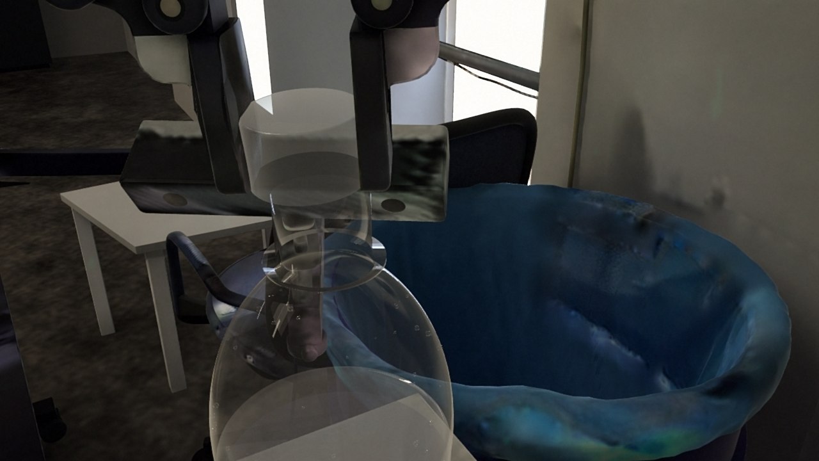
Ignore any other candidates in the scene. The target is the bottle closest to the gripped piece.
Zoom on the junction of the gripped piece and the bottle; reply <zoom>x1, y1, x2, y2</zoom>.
<zoom>160, 60, 480, 380</zoom>
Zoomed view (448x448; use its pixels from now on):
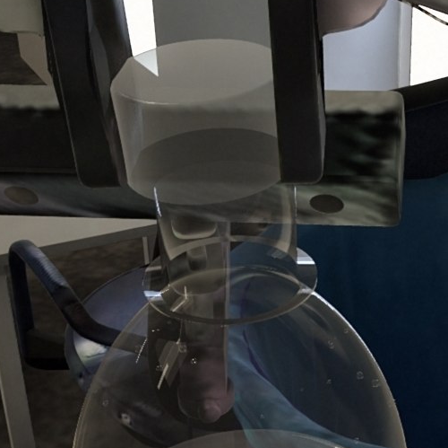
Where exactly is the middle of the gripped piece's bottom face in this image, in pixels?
[209, 163]
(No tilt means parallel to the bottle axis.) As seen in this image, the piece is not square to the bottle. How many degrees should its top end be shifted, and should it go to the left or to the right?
3 degrees, to the right
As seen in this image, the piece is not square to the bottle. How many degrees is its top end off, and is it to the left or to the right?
3 degrees, to the left
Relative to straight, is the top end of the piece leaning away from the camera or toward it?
It leans 5 degrees toward the camera.
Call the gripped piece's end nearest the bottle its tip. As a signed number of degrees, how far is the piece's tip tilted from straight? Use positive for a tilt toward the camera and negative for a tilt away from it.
-5°
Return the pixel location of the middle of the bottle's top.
[230, 271]
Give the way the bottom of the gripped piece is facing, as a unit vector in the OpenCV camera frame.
[0.04, 0.85, 0.52]
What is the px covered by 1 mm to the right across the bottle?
5.3
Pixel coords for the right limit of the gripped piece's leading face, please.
[293, 154]
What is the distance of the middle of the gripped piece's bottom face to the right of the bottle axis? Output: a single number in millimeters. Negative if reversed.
-2.4
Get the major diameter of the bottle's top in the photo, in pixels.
175
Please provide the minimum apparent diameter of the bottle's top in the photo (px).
81
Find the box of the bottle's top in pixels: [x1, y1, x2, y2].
[142, 233, 316, 315]
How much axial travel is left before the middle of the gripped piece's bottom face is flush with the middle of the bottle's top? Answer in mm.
23.2 mm
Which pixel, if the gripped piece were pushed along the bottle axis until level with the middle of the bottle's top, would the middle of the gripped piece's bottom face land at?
[217, 279]
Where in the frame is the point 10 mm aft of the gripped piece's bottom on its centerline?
[203, 111]
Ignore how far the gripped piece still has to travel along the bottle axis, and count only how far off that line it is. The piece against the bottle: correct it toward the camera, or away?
away
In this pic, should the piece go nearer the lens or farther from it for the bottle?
Farther
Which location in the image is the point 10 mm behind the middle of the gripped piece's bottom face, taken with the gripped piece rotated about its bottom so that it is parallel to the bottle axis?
[206, 109]
